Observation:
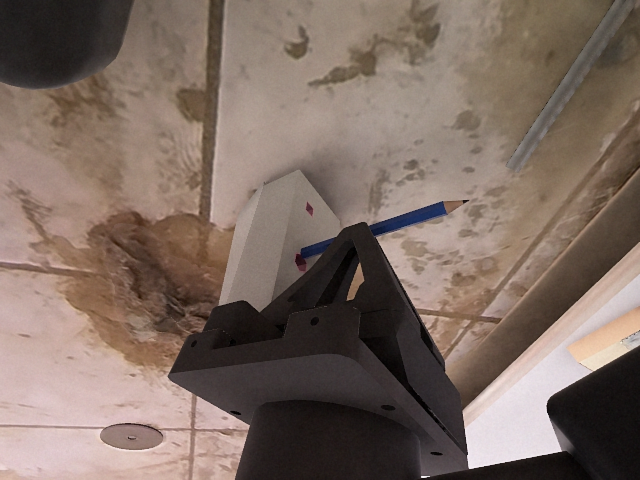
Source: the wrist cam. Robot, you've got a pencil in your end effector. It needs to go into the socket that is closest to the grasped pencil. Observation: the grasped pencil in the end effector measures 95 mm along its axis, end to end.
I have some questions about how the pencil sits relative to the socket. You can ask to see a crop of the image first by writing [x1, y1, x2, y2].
[260, 190, 360, 290]
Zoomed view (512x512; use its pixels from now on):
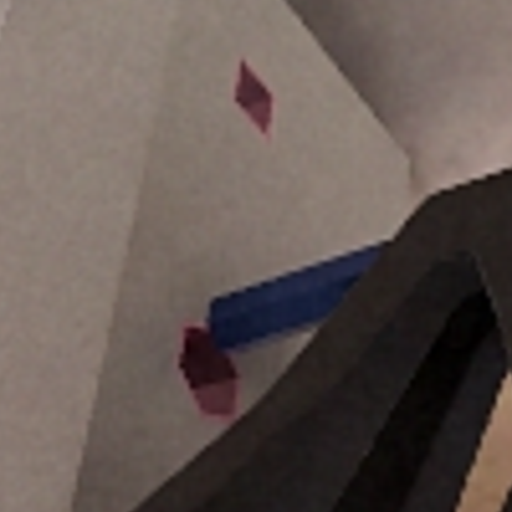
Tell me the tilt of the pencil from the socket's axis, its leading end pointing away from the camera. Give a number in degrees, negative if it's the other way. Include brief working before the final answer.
If it were straight, the pencil would be seen about 60° from end-on
It's seen about 59° from end-on
Its back end leans 60 - 59 = 1° nearer to the camera, so its leading end points further from the camera
So: 1
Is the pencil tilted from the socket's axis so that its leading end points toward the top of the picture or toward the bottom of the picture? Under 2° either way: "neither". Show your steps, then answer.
Leading end at (223, 326)
10 mm back along its center line: (294, 303)
If it were straight, that would be at (295, 303)
The difference has a component of 0.0 px toward the top of the picture
At about 8.71 px/mm, that's 0.0 / 8.71 = 0.0 mm
Its back end leans asin(0.0 / 10) = 0° that way
So: neither
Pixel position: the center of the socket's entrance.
(209, 371)
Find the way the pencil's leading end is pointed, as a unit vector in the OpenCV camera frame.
[-0.84, 0.28, 0.46]
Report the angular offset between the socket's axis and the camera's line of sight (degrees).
59°
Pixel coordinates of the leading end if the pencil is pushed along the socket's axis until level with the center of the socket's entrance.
(210, 331)
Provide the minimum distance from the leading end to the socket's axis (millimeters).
5.4 mm
